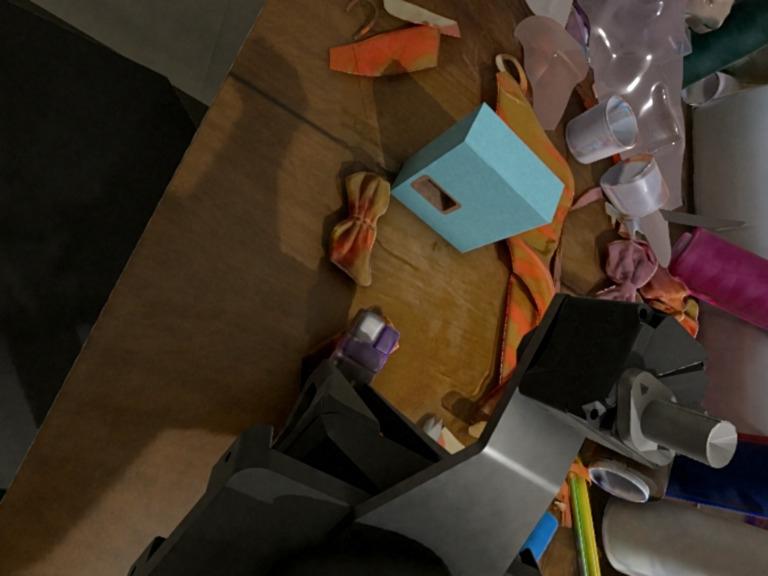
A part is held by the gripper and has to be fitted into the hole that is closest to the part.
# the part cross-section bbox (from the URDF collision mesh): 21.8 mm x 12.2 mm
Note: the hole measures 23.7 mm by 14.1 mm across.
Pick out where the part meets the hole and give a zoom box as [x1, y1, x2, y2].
[300, 90, 580, 370]
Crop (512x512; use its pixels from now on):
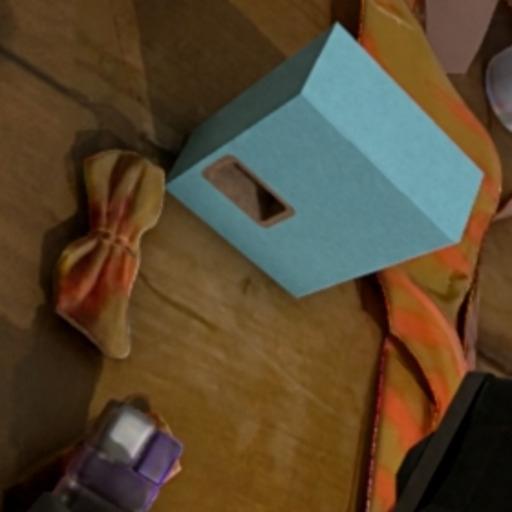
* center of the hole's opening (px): [247, 192]
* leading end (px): [148, 418]
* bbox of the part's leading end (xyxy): [112, 396, 184, 440]
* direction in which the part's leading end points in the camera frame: [0.52, -0.84, 0.12]
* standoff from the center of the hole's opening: 83 mm
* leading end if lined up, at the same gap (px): [132, 418]
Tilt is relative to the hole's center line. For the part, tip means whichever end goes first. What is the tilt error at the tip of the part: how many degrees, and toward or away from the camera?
16° toward the camera
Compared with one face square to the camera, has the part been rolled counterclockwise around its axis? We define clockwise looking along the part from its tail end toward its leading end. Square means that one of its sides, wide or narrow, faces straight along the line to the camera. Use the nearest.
no
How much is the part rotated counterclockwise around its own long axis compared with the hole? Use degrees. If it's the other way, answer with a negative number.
2
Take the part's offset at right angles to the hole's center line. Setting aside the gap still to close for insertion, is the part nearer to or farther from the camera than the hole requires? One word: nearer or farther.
nearer
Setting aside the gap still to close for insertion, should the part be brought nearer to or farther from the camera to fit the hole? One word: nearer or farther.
farther
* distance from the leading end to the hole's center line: 8 mm
